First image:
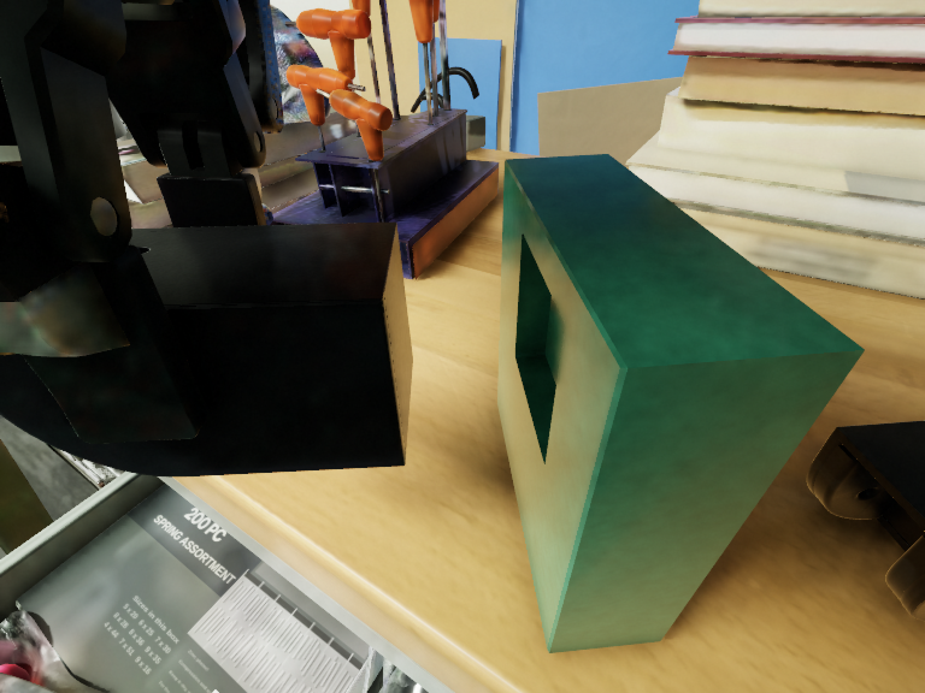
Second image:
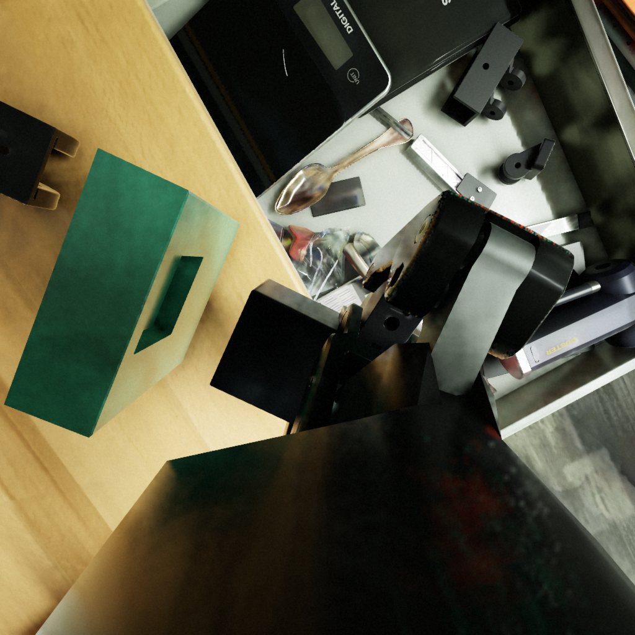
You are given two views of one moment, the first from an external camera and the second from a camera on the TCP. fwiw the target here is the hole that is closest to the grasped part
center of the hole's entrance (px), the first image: (533, 345)
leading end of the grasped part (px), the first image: (402, 337)
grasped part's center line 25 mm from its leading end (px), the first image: (301, 343)
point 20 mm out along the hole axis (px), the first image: (460, 350)
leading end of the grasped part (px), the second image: (240, 325)
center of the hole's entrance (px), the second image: (172, 300)
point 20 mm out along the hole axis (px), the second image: (212, 317)
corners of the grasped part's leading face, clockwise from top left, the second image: (252, 288), (266, 277), (231, 352), (207, 385)
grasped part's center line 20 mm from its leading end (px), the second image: (280, 344)
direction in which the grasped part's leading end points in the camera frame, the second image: [-0.90, -0.43, -0.09]
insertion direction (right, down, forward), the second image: [-0.91, -0.41, -0.09]
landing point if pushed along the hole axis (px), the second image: (168, 294)
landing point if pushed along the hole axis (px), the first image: (538, 327)
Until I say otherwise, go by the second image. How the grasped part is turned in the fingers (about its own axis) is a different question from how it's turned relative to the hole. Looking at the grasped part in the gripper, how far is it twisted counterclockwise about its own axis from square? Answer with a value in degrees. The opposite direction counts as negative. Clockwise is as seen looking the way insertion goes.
-1
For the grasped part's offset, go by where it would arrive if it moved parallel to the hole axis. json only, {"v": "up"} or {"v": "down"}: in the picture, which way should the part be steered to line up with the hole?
{"v": "down"}
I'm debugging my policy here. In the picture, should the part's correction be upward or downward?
Downward
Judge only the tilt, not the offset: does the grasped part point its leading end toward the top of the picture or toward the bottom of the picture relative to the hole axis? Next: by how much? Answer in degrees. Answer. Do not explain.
up, 1 degree
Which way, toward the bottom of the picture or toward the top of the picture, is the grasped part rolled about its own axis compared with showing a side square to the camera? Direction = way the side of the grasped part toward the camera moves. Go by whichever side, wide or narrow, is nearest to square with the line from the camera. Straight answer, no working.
down
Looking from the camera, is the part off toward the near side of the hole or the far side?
Near side
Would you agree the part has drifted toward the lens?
Yes
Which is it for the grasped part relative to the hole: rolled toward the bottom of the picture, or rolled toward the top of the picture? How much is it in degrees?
down, 4 degrees
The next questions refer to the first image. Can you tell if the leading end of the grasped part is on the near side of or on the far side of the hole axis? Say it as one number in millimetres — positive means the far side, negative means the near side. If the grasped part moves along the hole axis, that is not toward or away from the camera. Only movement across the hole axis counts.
-8.3
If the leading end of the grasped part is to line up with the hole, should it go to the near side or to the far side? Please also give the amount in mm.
far side, 8.3 mm
